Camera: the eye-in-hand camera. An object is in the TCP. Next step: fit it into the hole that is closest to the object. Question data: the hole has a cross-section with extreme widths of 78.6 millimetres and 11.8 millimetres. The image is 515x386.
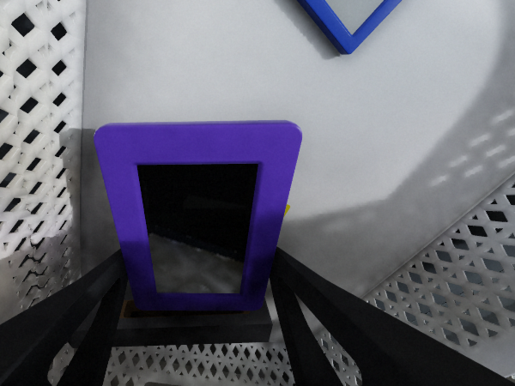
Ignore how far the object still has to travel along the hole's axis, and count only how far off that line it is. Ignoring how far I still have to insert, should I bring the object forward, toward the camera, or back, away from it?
I should bring it back.

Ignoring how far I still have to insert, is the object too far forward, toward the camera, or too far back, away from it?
It's too far forward.

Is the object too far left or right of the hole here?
right

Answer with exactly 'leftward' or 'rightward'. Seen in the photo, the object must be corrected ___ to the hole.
leftward

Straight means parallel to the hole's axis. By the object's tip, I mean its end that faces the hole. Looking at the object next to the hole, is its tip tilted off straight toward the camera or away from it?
Its tip is tilted off toward the camera.

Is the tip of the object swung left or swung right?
It's swung left.

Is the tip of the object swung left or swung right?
It's swung left.
